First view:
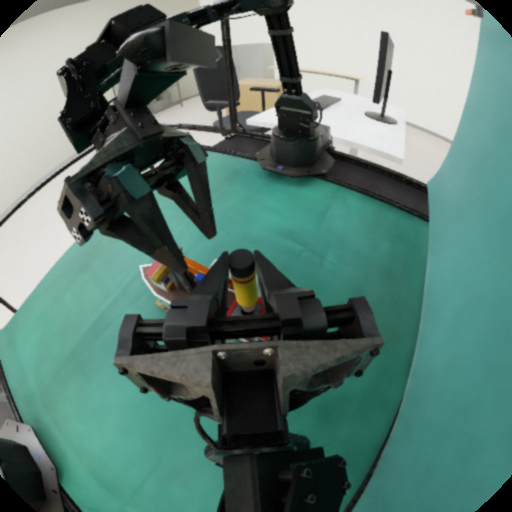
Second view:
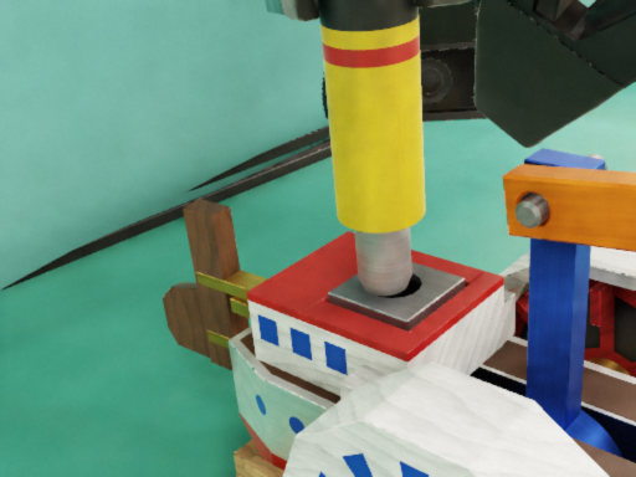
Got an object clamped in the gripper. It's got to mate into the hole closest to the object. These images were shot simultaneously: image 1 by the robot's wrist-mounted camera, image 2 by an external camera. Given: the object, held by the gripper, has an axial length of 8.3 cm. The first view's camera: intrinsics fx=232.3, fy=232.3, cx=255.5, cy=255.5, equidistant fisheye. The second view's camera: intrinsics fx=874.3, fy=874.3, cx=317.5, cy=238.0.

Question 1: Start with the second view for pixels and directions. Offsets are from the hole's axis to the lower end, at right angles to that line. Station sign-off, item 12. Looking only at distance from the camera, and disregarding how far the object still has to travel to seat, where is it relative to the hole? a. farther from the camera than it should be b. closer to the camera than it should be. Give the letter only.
b
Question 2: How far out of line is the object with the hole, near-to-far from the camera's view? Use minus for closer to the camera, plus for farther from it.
-2.2 mm
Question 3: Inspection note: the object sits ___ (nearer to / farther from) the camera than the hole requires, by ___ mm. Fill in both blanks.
Nearer to, 2.2 mm
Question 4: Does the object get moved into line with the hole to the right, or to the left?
right
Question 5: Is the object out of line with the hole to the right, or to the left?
left
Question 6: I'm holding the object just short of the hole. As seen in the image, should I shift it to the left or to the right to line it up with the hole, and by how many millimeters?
To the right, 2.1 mm
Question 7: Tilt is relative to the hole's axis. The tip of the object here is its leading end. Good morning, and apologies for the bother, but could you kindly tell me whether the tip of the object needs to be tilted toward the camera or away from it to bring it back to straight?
Toward
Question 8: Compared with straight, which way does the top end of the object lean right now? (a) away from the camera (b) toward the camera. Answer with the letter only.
b
